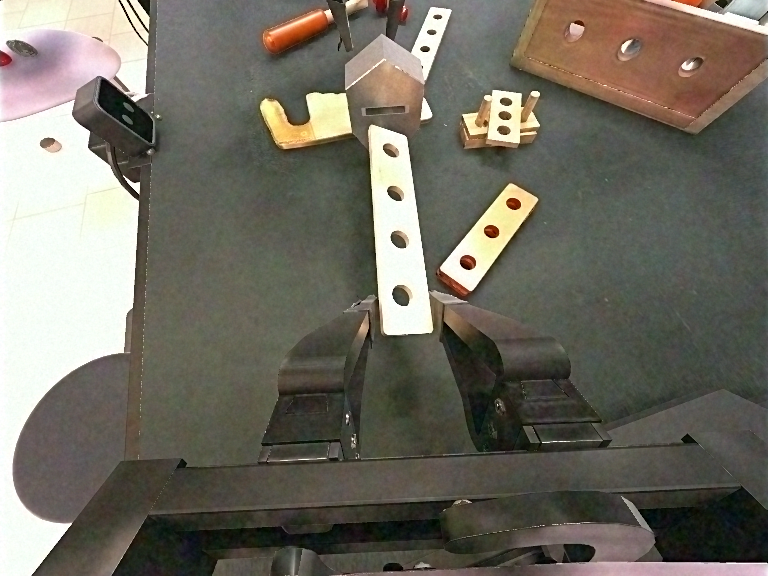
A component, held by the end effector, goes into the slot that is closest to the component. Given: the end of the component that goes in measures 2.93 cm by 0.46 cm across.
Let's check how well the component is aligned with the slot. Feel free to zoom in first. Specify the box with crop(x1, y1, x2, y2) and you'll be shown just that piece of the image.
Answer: crop(310, 40, 520, 250)
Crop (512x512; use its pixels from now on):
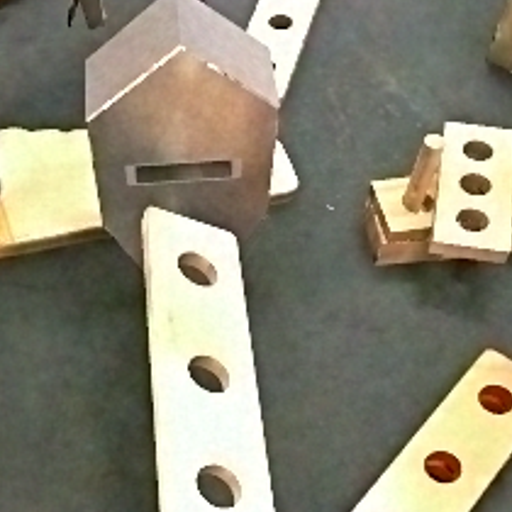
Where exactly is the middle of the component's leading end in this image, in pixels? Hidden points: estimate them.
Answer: [189, 225]
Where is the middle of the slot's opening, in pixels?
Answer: [183, 171]
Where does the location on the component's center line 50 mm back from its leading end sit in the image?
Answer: [202, 356]
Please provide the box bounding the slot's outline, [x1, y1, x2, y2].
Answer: [134, 159, 232, 183]
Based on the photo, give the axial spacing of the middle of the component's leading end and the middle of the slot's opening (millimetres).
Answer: 19.0 mm
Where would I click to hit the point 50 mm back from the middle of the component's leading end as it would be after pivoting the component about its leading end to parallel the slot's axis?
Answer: [200, 357]
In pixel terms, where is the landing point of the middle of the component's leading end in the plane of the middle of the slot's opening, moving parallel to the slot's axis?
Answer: [185, 181]
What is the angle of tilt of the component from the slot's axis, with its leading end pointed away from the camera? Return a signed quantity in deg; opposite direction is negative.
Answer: 0
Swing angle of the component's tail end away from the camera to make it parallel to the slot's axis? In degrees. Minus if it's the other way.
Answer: 0
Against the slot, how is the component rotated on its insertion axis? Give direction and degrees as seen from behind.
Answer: Clockwise 23°
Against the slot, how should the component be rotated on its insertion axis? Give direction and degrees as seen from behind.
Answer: Anticlockwise 23°
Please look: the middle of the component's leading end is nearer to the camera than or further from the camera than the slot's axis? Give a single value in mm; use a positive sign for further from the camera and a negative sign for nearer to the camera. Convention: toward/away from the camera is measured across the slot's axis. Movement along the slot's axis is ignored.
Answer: 3.1
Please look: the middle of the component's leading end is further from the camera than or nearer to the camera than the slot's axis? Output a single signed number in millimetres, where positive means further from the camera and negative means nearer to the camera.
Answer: 3.1
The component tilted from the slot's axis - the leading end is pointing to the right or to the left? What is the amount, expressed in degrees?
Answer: Left, 1 degree
